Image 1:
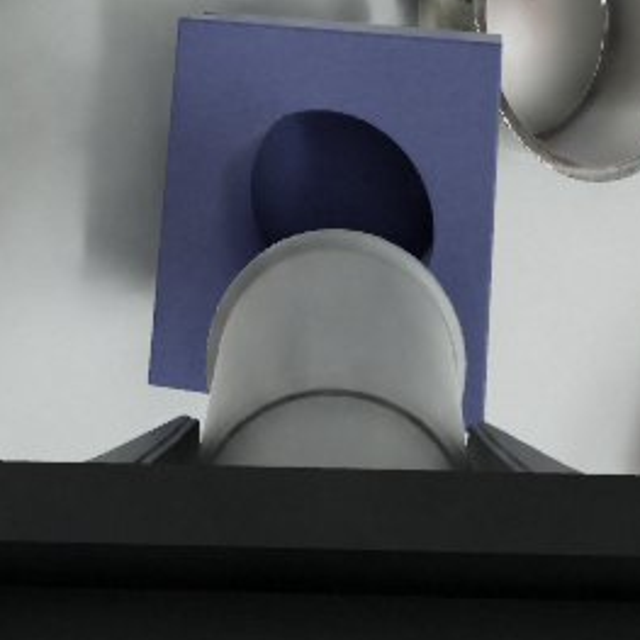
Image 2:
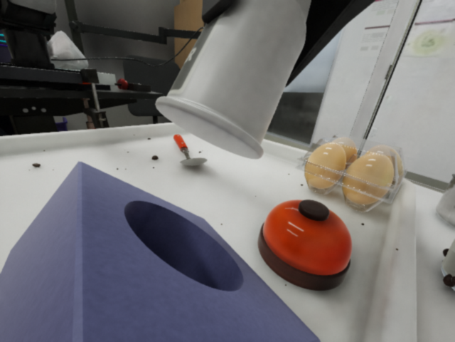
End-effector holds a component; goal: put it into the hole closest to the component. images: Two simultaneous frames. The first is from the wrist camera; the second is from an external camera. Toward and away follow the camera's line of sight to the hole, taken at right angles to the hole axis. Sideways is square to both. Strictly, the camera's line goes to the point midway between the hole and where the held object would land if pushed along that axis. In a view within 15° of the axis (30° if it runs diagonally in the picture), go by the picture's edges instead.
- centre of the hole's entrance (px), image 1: [319, 226]
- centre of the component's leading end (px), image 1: [335, 357]
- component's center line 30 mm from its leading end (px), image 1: [333, 448]
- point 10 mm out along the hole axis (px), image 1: [311, 238]
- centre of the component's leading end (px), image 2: [208, 135]
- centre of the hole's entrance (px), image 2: [187, 238]
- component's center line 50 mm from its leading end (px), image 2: [260, 28]
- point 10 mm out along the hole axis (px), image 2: [203, 216]
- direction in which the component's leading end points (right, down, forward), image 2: [-0.43, 0.90, -0.03]
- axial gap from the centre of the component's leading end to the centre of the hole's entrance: 37.4 mm
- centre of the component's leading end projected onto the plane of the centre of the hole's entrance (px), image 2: [154, 213]
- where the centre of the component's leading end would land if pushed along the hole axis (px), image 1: [362, 294]

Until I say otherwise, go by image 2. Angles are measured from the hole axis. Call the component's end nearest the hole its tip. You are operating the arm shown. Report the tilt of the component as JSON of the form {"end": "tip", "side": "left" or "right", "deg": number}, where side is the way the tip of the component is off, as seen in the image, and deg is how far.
{"end": "tip", "side": "right", "deg": 9}

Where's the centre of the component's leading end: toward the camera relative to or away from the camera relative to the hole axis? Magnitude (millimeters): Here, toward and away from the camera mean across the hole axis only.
away, 4.4 mm

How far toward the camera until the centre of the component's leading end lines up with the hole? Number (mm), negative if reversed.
4.4

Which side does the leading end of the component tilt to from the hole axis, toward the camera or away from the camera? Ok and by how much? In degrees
away, 2°

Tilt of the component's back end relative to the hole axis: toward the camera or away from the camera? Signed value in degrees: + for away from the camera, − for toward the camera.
-2
